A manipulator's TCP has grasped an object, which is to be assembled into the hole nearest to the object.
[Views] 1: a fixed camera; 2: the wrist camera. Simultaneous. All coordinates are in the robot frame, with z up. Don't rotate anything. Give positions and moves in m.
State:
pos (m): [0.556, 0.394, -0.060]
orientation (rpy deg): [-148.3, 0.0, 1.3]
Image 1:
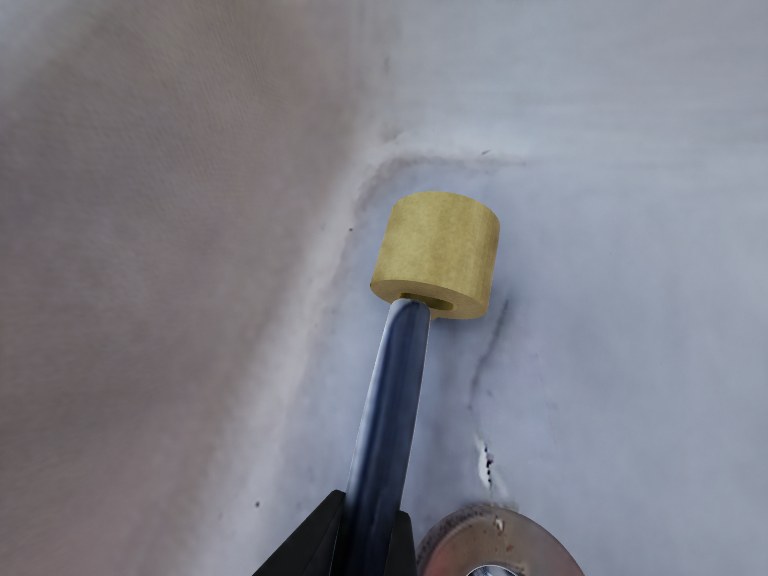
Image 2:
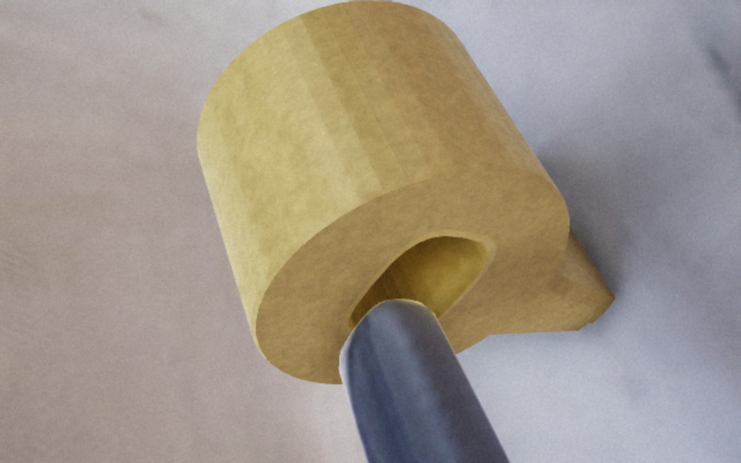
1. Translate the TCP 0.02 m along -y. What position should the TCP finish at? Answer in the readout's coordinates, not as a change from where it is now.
[0.556, 0.374, -0.060]

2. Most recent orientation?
[-148.3, 0.0, 1.3]
